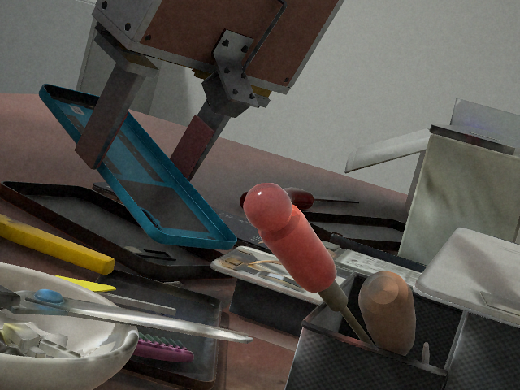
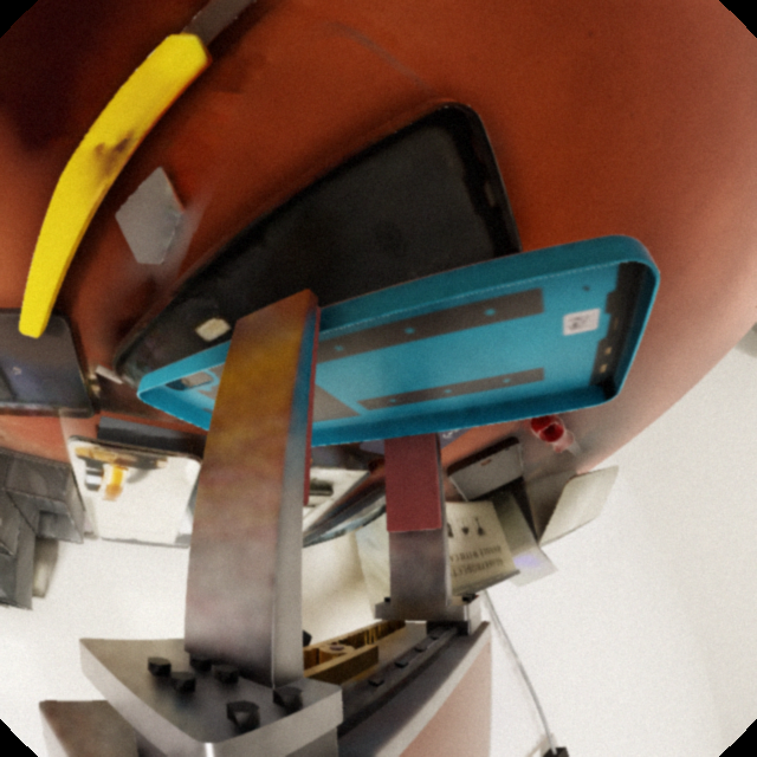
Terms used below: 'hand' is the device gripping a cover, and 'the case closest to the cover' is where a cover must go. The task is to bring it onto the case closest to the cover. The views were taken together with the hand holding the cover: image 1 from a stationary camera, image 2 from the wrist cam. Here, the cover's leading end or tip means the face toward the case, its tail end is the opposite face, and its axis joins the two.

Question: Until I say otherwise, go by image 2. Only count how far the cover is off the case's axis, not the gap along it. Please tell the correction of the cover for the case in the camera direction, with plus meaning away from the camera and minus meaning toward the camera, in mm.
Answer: -5.9 mm

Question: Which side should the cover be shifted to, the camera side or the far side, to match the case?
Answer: The camera side, 5.9 mm.

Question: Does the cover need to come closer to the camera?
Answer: Yes.

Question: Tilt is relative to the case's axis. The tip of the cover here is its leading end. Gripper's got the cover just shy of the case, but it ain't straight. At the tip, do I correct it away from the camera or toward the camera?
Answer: Away

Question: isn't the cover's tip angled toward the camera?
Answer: yes

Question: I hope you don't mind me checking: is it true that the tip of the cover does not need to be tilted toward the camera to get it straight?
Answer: Yes

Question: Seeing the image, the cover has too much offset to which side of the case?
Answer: The right

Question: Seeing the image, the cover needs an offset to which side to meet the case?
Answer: The left

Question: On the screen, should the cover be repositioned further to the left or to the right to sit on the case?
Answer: It should be repositioned further to the left.

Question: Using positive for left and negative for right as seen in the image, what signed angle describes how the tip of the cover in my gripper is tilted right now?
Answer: -18°

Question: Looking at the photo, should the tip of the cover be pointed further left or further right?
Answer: It should be pointed further left.

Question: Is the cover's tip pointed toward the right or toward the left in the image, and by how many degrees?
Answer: Toward the right, 18°
